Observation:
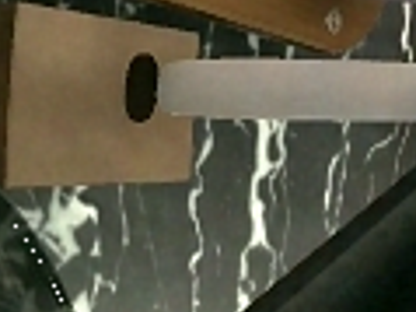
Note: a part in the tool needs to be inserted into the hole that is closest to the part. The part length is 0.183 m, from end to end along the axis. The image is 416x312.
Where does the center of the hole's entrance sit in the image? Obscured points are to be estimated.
(141, 87)

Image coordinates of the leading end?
(161, 87)

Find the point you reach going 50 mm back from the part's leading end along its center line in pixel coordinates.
(284, 88)

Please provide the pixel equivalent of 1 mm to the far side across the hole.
2.9

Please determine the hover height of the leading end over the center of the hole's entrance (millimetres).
0.3 mm

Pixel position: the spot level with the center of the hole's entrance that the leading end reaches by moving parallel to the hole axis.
(160, 87)

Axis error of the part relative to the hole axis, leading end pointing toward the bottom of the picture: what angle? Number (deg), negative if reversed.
1

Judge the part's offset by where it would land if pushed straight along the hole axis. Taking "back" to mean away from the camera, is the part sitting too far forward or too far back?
too far back

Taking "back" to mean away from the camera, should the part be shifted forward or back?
forward

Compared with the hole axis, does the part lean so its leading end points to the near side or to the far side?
far side

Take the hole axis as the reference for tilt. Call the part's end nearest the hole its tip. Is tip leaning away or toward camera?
away

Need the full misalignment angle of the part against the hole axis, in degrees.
12°
